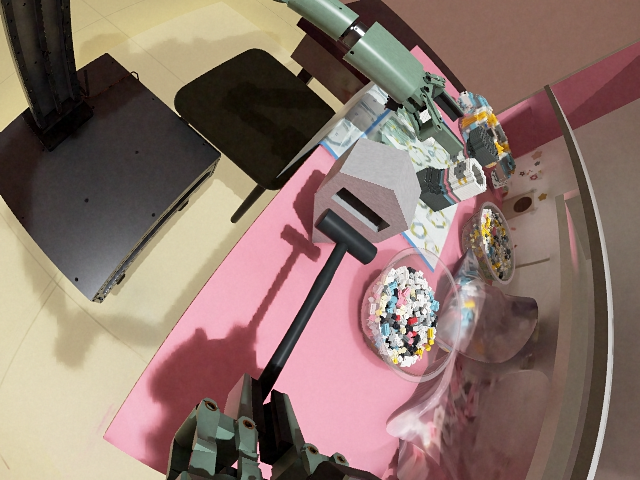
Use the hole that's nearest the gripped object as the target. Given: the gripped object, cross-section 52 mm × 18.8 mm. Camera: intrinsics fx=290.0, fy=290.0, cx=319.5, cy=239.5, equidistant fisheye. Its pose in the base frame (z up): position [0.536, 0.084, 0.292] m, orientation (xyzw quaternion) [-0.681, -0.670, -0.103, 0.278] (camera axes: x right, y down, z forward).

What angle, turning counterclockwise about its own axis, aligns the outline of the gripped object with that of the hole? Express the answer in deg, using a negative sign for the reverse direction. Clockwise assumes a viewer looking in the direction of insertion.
1
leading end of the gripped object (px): x=351, y=228
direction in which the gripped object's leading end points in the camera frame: [0.46, -0.78, 0.42]
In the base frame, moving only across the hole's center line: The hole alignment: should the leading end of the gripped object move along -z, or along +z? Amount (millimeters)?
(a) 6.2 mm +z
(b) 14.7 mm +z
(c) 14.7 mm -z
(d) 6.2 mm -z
c
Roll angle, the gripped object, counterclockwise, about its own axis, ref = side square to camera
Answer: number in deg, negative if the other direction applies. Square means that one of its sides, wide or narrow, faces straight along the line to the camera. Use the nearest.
-21
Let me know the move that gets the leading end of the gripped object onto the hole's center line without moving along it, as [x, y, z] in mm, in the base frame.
[4.4, 6.5, -14.7]
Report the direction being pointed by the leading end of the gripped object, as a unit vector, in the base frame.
[-0.82, 0.57, 0.08]
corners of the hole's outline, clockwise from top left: x=330, y=197, x=343, y=186, x=391, y=225, x=375, y=233
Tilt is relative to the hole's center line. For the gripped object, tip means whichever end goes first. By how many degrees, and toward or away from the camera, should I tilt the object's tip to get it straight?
4 degrees, away from the camera.
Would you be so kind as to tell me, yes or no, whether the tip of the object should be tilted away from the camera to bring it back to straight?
Yes
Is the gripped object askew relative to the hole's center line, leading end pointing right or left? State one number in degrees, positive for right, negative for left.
2
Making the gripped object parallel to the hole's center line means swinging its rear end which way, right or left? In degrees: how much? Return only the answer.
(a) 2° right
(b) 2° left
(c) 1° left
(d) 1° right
a
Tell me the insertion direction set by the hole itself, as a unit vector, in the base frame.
[-0.82, 0.57, 0.00]
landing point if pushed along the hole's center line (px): x=365, y=200
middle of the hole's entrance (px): x=360, y=211
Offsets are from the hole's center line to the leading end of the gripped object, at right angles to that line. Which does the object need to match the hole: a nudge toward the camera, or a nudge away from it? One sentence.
It needs a nudge away from the camera.
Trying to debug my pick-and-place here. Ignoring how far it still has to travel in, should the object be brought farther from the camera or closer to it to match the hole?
Farther
